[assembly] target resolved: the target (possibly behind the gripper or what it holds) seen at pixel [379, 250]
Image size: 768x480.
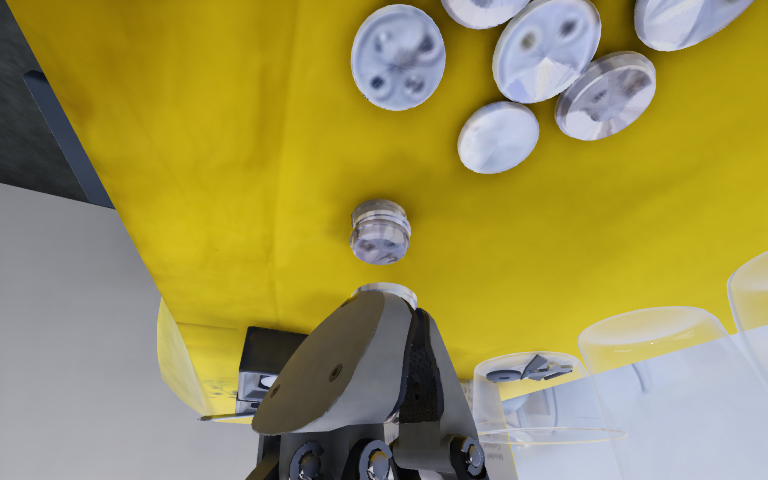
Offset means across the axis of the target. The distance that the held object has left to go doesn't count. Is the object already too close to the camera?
No

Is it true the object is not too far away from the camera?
No

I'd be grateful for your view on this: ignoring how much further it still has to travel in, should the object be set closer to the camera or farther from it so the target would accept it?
closer

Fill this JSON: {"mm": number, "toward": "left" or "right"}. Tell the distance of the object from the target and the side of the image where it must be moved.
{"mm": 2.4, "toward": "left"}

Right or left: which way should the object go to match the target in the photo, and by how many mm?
Left, 2.4 mm

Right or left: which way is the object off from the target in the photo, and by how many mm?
Right, 2.4 mm
